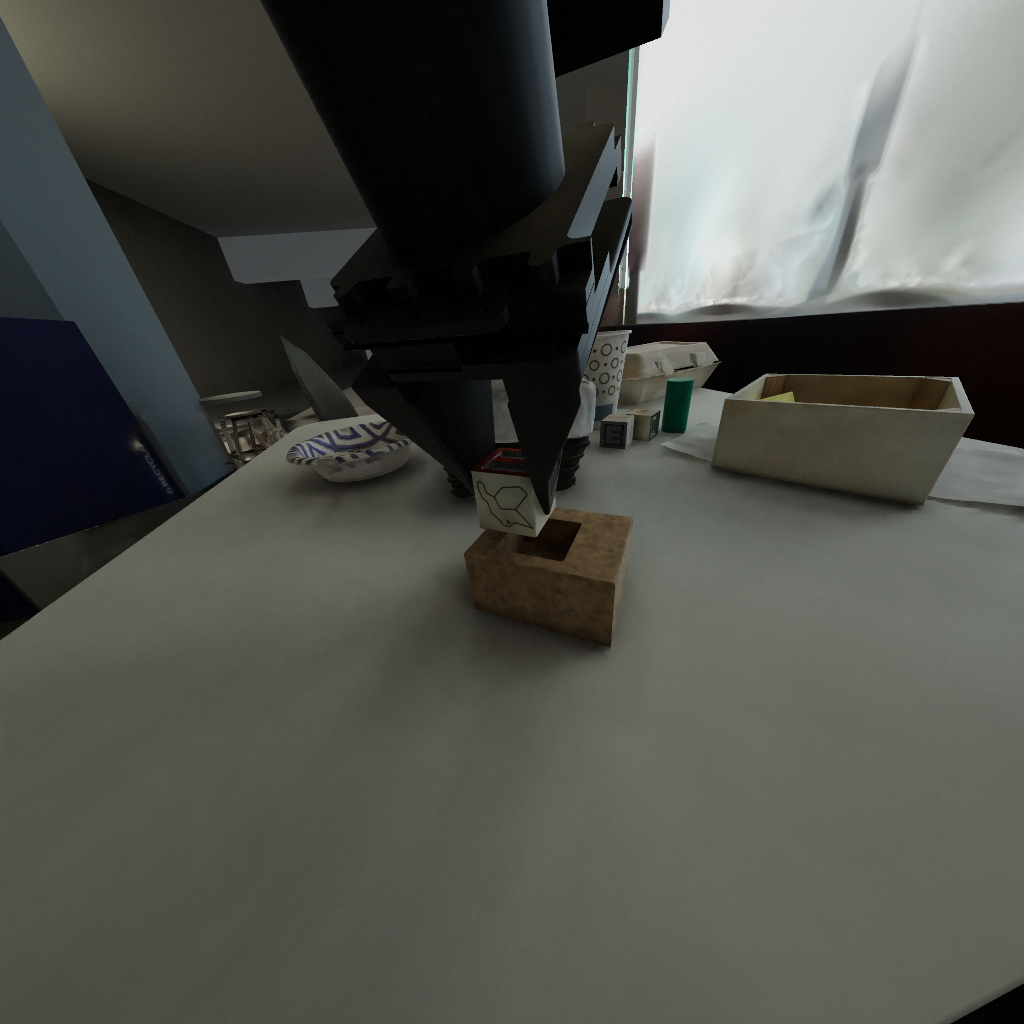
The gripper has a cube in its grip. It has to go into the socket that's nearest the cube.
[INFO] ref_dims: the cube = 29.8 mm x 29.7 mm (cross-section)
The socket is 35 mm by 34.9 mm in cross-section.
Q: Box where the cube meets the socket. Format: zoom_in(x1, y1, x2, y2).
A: zoom_in(420, 430, 630, 640)
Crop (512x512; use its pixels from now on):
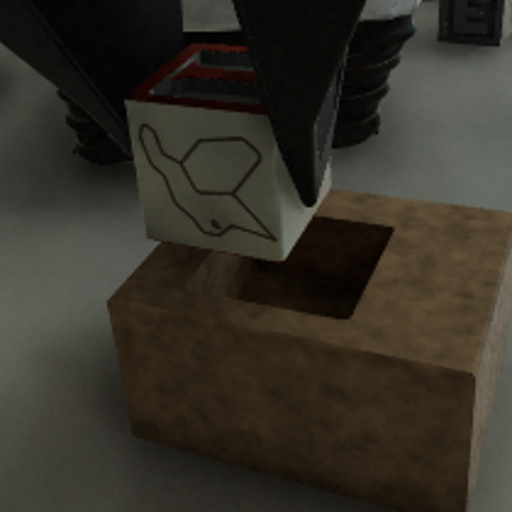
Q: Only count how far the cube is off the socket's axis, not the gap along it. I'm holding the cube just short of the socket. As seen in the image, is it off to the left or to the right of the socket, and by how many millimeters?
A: To the left, 10.0 mm
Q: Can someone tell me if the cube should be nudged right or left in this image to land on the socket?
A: It should be nudged right.
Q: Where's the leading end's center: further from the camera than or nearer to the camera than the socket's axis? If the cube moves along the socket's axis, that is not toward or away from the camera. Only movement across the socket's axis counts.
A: Further
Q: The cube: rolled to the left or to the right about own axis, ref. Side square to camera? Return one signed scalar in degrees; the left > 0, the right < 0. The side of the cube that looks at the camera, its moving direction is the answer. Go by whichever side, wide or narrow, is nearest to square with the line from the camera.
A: 26.1
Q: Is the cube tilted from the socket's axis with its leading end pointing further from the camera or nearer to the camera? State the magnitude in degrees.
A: Further, 1.6°
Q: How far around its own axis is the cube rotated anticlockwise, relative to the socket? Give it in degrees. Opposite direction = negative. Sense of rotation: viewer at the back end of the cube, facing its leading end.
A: -0.1
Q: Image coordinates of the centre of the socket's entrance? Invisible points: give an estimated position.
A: [292, 256]
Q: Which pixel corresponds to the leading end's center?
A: [241, 212]
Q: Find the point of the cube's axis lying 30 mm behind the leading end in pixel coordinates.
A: [228, 77]
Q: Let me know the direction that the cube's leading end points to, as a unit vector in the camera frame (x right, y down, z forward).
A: [0.09, 0.86, 0.51]
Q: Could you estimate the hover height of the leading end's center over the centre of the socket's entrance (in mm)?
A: 10.2 mm
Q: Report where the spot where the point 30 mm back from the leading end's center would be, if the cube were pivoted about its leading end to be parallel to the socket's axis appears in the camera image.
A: [228, 75]
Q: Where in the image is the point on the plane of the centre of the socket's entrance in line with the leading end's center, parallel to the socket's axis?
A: [245, 253]
